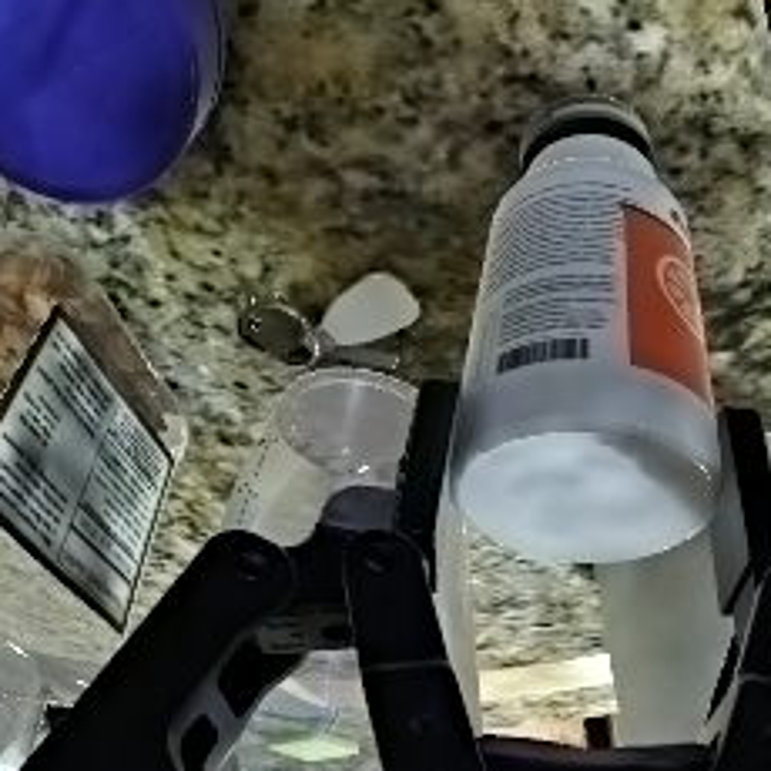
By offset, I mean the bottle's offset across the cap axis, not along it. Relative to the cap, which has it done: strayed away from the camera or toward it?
toward
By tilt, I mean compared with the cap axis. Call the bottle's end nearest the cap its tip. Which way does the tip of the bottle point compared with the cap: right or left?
Right
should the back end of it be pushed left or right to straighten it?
right
